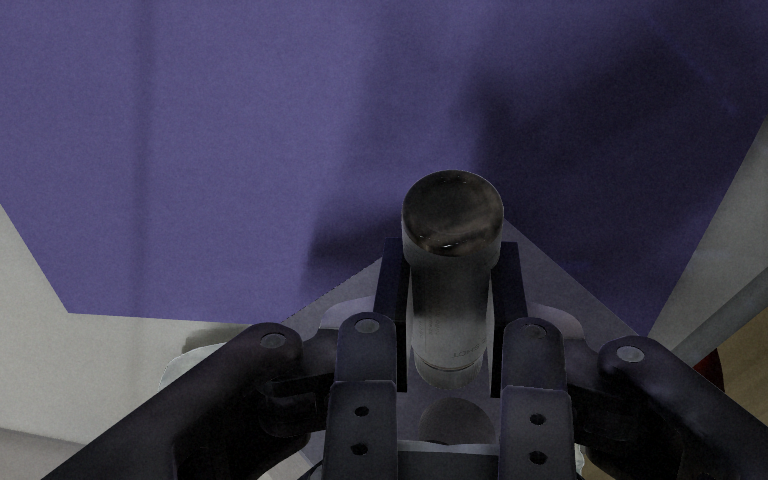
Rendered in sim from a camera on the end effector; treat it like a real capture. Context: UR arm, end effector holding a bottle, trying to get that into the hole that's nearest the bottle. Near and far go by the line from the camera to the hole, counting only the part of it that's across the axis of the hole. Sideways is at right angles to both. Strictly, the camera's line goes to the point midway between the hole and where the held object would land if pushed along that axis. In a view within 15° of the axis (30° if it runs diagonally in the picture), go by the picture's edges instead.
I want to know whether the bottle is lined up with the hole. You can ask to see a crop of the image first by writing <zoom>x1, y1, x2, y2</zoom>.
<zoom>290, 100, 670, 480</zoom>
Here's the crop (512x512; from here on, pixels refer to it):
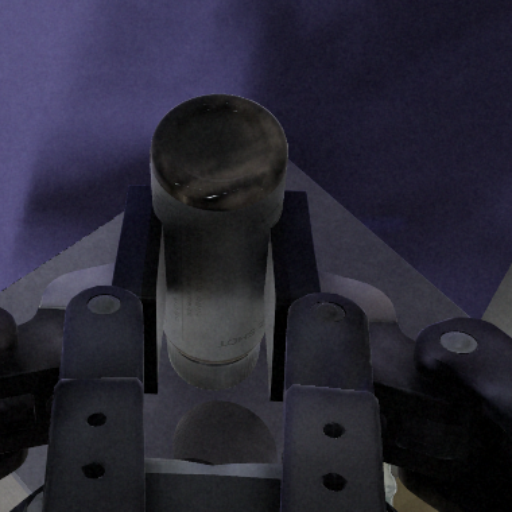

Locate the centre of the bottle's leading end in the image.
(213, 350)

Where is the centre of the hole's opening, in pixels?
(225, 449)

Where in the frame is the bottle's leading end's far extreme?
(230, 313)

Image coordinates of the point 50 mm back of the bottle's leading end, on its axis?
(216, 231)

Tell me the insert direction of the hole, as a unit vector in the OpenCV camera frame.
[-0.15, 0.61, 0.78]

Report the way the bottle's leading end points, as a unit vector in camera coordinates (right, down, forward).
[0.06, 0.59, 0.81]

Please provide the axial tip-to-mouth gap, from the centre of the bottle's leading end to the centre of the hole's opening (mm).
31 mm

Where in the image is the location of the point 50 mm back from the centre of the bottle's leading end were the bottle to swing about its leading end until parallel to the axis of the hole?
(269, 224)

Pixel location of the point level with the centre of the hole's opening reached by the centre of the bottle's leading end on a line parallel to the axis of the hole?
(186, 410)

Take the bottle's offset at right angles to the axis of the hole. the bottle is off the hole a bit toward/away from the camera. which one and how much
away, 5 mm

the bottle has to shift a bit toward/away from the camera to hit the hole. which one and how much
toward, 5 mm

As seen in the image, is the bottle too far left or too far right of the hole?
Too far left

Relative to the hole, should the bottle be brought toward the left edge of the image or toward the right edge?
It should be brought toward the right edge.

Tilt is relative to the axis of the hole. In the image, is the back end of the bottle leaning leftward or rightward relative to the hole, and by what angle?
Leftward, 10°

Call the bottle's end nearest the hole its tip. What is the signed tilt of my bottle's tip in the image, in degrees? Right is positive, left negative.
10°

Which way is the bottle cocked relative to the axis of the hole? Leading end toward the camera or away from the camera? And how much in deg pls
away, 8°

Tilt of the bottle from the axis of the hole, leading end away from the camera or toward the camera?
away
